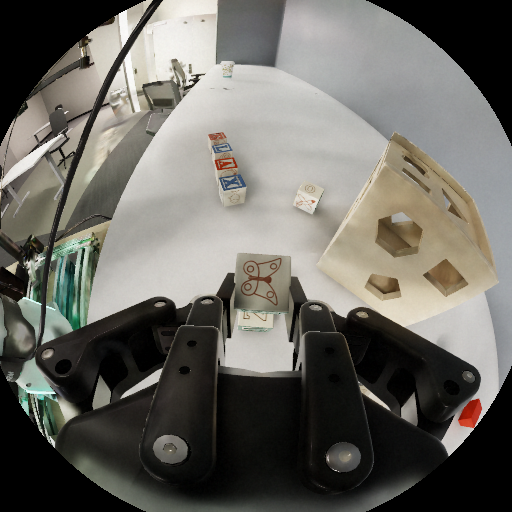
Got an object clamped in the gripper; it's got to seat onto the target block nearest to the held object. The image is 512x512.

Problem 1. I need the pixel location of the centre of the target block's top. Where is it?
(256, 309)

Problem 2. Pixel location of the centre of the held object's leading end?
(262, 290)

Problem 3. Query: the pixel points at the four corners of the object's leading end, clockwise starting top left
(242, 267), (285, 270), (283, 314), (238, 311)

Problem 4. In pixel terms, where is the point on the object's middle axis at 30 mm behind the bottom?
(262, 281)

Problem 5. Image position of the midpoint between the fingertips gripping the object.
(261, 290)

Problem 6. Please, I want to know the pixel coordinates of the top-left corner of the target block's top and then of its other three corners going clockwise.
(240, 290), (275, 293), (273, 328), (237, 325)

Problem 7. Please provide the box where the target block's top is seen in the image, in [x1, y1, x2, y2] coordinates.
[237, 290, 275, 328]

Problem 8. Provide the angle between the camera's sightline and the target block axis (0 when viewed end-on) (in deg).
14°

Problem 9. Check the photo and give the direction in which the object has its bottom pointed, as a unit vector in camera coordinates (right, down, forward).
[0.02, 0.34, 0.94]

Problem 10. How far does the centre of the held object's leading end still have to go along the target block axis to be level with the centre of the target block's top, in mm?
Hard to tell when looking along the axis: roughly 25 to 43 mm. A side view would help.

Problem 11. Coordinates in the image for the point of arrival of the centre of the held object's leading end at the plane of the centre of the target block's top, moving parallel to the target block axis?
(257, 304)

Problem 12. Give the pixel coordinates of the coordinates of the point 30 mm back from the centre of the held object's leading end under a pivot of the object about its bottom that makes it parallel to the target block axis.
(268, 272)

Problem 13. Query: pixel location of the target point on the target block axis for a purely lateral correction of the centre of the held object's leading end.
(261, 296)

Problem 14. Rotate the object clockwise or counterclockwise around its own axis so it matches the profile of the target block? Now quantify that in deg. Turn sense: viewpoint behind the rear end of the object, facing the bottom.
0°

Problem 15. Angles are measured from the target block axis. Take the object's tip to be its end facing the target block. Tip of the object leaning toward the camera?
No

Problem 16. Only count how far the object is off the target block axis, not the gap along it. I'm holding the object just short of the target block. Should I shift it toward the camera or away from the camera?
I should shift it toward the camera.

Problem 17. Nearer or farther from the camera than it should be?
farther

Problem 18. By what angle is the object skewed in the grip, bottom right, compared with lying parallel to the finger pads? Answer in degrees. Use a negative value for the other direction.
0
